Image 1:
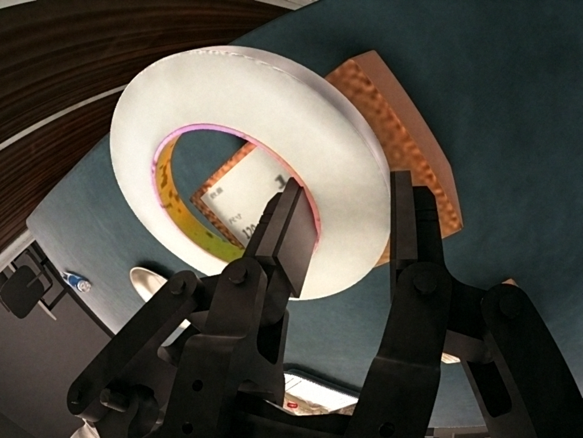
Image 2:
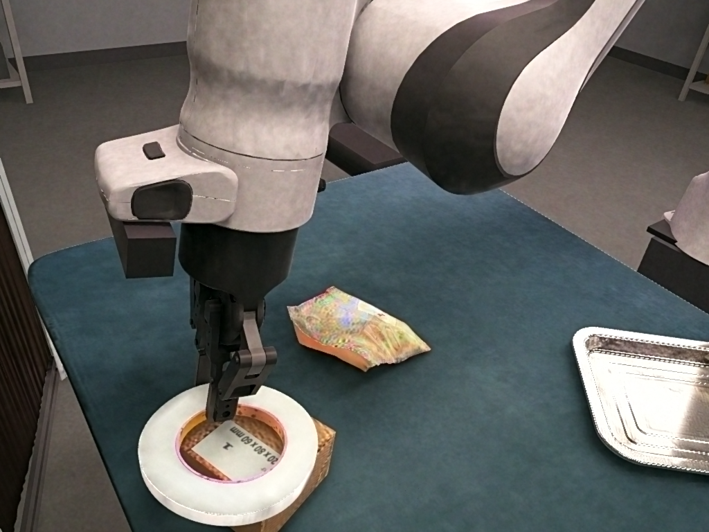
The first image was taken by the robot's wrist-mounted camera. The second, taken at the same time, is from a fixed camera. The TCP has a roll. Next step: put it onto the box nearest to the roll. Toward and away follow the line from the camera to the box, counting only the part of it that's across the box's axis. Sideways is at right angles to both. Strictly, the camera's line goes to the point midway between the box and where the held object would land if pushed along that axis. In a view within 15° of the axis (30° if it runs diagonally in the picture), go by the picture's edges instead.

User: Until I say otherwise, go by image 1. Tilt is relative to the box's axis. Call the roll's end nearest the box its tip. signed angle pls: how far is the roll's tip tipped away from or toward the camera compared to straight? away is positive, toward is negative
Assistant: -4.3°
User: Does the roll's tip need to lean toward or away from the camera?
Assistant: It needs to lean away from the camera.
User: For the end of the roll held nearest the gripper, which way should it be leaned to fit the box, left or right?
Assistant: left
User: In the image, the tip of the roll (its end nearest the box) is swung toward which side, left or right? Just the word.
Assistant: left
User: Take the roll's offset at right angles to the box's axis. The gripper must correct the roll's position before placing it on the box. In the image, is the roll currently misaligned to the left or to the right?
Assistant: To the left
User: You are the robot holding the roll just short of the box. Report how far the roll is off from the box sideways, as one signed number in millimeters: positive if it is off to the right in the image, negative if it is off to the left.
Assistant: -27.9 mm
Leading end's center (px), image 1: (243, 197)
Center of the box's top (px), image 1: (309, 213)
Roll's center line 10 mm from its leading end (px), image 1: (234, 213)
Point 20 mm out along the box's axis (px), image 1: (295, 241)
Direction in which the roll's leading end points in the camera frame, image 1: [0.26, -0.69, 0.68]
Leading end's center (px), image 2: (232, 450)
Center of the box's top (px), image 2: (245, 430)
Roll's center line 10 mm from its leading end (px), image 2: (233, 440)
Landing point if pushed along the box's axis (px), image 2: (233, 460)
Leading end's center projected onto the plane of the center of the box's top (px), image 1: (255, 184)
